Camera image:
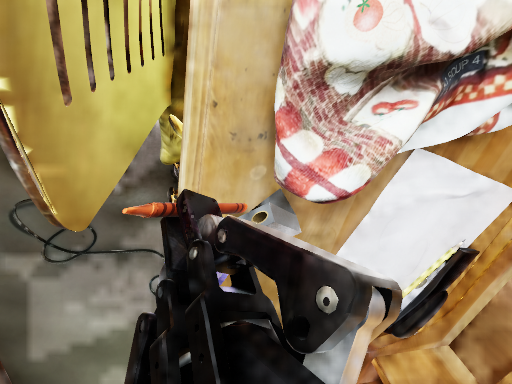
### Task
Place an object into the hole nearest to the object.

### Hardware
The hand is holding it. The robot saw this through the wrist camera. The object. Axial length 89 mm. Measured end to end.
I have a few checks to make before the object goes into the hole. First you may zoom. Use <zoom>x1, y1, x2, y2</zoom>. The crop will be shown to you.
<zoom>180, 150, 280, 250</zoom>
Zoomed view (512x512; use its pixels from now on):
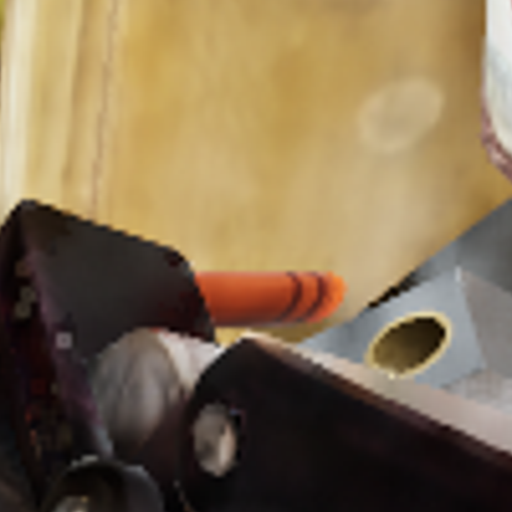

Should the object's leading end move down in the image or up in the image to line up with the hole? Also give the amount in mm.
Down, 1.5 mm

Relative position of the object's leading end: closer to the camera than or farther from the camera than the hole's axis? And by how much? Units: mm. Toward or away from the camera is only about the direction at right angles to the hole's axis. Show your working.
Leading end at [316, 298], hole at [408, 345]
Gap along the axis ≈ 15.1 mm
Pushed straight in, it lands at [375, 321]
Its miss has a component of 38.9 px farther from the camera
Scale that way ≈ 5.54 px/mm
Offset = 38.9 / 5.54 = 7.0 mm
=> Farther, 7.0 mm

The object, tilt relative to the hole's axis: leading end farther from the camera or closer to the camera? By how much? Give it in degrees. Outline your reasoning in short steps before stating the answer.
If it were straight, the object would be seen about 39° from end-on
It's seen about 36° from end-on
Its tail end leans 39 - 36 = 3° closer to the camera, so its leading end points farther from the camera
=> Farther, 3°

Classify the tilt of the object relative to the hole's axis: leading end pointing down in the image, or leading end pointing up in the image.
Up

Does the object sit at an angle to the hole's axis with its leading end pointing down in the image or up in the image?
Up
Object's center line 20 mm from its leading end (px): [224, 300]
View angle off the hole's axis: 34°
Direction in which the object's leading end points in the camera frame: [0.55, 0.04, 0.83]
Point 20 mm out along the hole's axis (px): [329, 315]
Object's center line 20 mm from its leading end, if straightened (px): [226, 263]
